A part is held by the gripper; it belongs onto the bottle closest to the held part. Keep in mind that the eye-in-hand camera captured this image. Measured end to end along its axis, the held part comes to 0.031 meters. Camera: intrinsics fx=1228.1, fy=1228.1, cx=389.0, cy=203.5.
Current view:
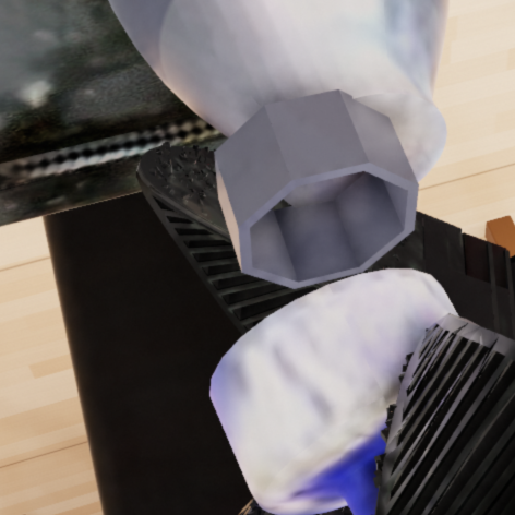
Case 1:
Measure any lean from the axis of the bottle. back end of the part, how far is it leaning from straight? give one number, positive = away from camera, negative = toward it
+6°
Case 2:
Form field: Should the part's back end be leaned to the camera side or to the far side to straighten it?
The back end should be leaned 6° to the camera side.
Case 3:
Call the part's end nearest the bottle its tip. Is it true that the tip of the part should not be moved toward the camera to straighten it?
Yes
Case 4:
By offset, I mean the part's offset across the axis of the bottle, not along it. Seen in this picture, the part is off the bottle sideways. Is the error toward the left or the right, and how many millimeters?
Toward the left, 5.0 mm
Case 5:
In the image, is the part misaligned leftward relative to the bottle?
Yes
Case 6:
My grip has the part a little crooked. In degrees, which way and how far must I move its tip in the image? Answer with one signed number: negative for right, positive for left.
-6°
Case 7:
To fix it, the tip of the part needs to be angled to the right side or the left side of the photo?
It needs to be angled to the right side.
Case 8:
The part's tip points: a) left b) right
a
